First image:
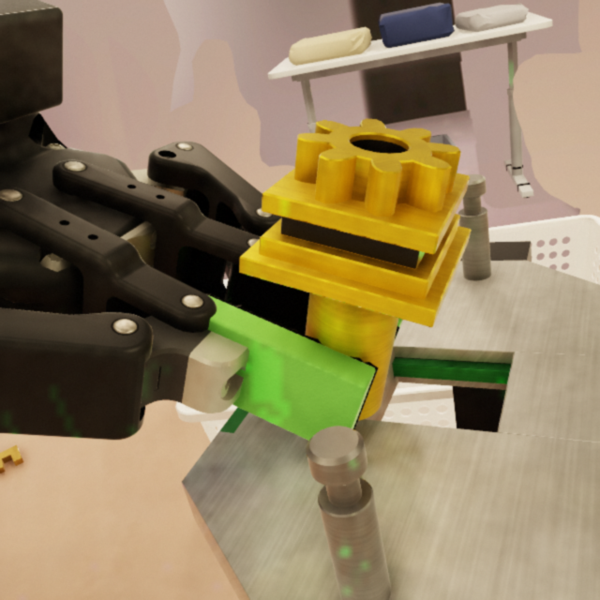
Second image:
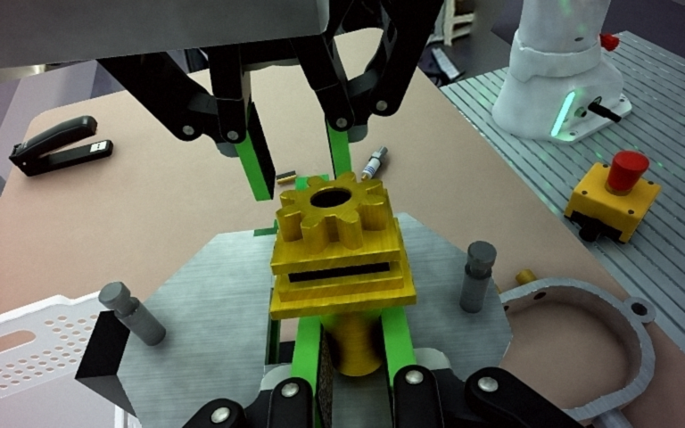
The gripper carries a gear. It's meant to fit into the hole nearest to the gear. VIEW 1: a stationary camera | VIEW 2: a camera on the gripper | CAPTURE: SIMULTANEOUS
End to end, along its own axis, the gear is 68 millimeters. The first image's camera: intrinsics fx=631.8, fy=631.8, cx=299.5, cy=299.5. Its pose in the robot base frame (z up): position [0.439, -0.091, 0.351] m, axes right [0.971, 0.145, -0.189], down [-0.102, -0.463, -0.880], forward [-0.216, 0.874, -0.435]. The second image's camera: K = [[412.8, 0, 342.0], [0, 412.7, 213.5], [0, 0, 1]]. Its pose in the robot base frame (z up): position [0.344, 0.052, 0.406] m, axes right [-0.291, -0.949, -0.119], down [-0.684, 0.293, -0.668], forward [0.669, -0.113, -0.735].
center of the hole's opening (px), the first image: (438, 383)
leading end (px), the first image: (340, 393)
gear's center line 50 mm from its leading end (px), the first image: (367, 221)
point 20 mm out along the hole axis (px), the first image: (431, 322)
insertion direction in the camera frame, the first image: [0.19, 0.88, 0.43]
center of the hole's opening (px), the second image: (309, 319)
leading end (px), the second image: (357, 352)
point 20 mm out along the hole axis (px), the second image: (300, 295)
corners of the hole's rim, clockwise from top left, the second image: (271, 287), (348, 279), (354, 356), (264, 364)
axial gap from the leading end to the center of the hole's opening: 9.4 mm
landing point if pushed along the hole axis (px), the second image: (359, 362)
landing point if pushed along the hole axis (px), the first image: (346, 421)
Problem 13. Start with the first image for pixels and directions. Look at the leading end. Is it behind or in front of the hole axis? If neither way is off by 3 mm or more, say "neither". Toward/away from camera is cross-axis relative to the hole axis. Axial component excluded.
in front
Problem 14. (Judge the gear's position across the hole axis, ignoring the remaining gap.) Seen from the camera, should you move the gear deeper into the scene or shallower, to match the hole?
Deeper
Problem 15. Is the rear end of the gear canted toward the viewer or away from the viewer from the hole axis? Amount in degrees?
toward, 5°
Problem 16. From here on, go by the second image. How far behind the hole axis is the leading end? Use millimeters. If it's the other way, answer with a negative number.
-25.2
